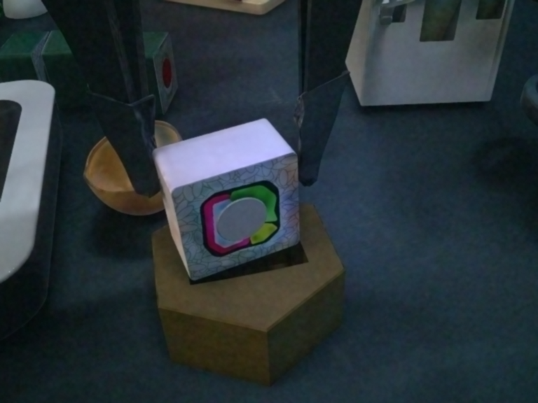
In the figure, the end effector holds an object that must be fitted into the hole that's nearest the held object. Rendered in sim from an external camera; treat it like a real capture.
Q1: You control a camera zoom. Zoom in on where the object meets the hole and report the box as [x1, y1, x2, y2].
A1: [110, 110, 350, 350]
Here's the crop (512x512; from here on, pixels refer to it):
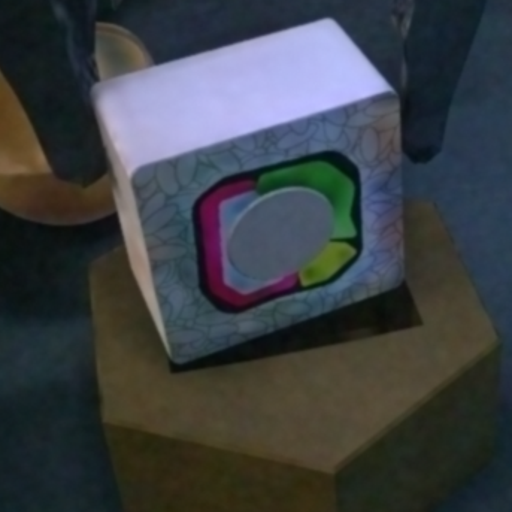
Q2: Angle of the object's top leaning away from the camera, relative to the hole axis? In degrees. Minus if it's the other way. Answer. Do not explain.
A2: -2
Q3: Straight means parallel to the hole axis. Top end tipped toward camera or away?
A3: toward
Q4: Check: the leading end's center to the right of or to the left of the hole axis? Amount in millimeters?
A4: 2.5 mm left
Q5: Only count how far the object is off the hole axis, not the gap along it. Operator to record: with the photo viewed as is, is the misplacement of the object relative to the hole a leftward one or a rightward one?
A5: Leftward
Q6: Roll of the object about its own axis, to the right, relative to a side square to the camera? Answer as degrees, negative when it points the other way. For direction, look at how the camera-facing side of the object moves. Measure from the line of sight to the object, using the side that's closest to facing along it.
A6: 15
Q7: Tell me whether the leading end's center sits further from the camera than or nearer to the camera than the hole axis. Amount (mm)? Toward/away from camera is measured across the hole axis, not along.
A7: 0.0 mm
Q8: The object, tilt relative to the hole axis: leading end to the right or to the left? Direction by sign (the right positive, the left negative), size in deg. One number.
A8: 1
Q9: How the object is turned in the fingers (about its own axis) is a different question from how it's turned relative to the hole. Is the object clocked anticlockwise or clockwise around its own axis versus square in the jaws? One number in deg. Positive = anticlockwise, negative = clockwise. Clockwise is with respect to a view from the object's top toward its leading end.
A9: 21
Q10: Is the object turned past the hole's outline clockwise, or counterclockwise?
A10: counterclockwise
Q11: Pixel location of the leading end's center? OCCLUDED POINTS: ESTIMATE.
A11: (267, 280)
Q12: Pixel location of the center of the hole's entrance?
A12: (285, 298)
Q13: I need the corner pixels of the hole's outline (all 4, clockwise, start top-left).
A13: (154, 271), (384, 230), (424, 326), (170, 376)
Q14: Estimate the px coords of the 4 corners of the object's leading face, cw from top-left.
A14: (133, 275), (348, 204), (404, 285), (172, 367)
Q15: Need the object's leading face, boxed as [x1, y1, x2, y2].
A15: [133, 204, 404, 367]
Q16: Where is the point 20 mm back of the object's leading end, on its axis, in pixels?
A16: (253, 180)
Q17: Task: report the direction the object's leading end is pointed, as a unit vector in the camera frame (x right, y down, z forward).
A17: [0.06, 0.76, 0.65]
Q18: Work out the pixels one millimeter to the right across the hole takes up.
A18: 6.4
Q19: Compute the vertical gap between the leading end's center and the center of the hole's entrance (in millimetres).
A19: 4.3
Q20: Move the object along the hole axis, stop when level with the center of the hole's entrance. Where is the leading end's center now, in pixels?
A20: (269, 299)
